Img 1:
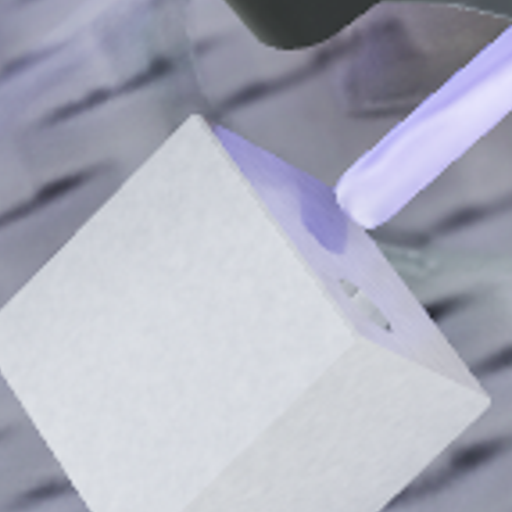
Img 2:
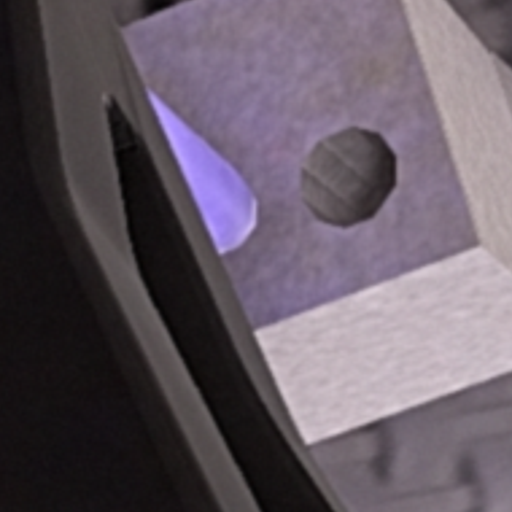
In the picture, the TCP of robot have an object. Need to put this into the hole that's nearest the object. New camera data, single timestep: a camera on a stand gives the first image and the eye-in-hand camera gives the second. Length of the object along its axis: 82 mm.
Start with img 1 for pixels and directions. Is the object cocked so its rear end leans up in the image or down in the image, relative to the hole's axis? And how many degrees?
down, 5°
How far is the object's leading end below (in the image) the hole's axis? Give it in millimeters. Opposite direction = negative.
-8.5
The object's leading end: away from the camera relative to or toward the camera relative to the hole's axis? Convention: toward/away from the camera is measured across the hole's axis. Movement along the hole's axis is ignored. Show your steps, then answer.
Img 1: leading end at (346, 213), hole at (365, 304)
Img 2: leading end at (223, 220), hole at (348, 176)
Let g be the gap along the axis, d the offset away from img 1's camera, and s the offset downward in img 1
s ≈ -8.5 mm
In img 1 it looks 5.5 mm out along the axis: 0.98 g + 0.22 d = 5.5
In img 2 it looks 5.1 mm out along the axis: 0.4 g + 0.91 d + 0.04 s = 5.1
Solving: g = 4.7 mm, d = 3.9 mm
Answer: away
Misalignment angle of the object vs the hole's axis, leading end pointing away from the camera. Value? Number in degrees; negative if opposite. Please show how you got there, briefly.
If it were straight, the object would be seen about 78° from end-on
It's seen about 82° from end-on
Its rear end leans 82 - 78 = 4° away from the camera, so its leading end points toward the camera
Answer: -4
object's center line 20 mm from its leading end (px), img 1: (488, 95)
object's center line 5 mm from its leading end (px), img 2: (200, 197)
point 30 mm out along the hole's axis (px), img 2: (209, 59)
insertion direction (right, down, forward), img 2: [0.33, 0.32, 0.89]
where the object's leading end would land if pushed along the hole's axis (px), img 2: (245, 235)
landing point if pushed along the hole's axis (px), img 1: (316, 243)
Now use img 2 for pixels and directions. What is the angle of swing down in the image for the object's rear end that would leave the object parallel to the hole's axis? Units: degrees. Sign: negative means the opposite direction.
6
